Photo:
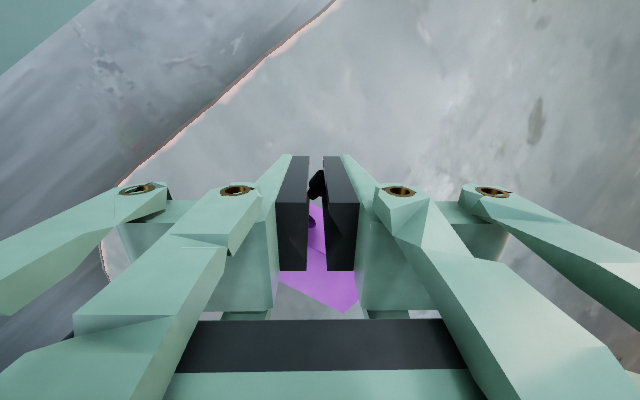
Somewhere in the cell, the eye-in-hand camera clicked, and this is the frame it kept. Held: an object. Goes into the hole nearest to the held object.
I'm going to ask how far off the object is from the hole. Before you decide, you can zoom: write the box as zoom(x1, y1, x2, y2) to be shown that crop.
zoom(250, 150, 350, 250)
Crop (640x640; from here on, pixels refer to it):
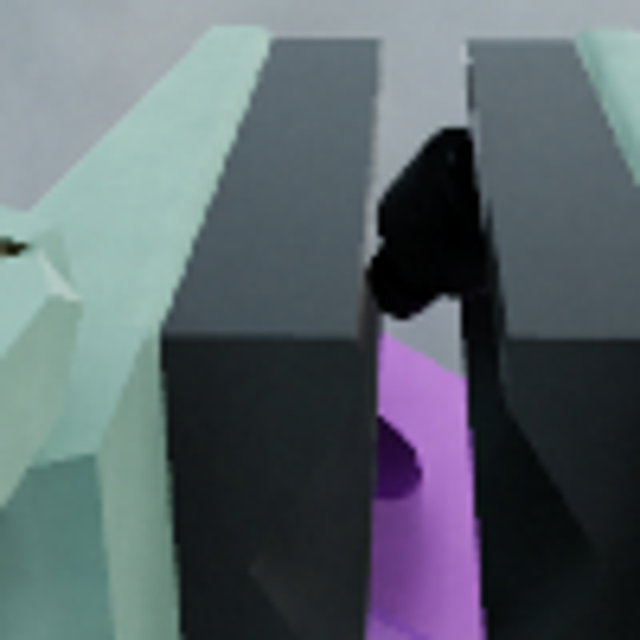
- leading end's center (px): [390, 292]
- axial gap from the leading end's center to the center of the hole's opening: 12.6 mm
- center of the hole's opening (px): [362, 448]
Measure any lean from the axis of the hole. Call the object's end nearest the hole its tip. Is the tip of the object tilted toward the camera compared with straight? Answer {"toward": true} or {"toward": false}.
{"toward": false}
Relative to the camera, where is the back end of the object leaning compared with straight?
Toward the camera
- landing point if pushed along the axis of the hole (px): [310, 413]
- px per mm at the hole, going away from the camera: 7.2
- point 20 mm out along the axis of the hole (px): [498, 253]
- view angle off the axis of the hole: 56.6 deg
